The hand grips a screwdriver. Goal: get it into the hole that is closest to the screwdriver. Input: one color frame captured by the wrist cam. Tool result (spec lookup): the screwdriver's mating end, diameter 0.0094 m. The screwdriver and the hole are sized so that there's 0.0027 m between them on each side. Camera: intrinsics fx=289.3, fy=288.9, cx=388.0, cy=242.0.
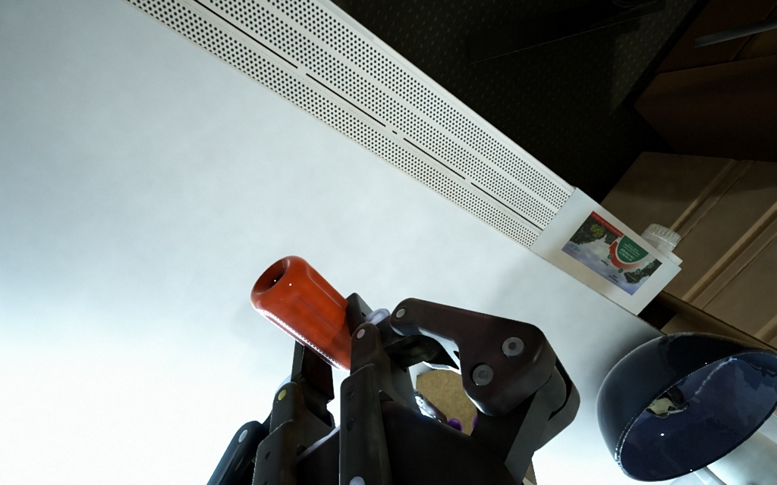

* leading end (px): [447, 425]
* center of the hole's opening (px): [452, 430]
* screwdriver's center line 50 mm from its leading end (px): [417, 400]
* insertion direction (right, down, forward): [0.62, 0.68, 0.39]
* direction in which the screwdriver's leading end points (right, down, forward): [0.52, 0.68, 0.51]
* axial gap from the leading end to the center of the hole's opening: 6.5 mm
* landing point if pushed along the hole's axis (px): [452, 429]
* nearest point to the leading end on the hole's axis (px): [448, 426]
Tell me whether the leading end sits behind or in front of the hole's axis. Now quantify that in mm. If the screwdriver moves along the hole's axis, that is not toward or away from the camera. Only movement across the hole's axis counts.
behind, 0.9 mm
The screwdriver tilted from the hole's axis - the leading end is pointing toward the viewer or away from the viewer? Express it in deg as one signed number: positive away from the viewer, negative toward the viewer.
9
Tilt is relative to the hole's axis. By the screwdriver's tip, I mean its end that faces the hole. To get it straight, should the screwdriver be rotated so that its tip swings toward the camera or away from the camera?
Toward the camera
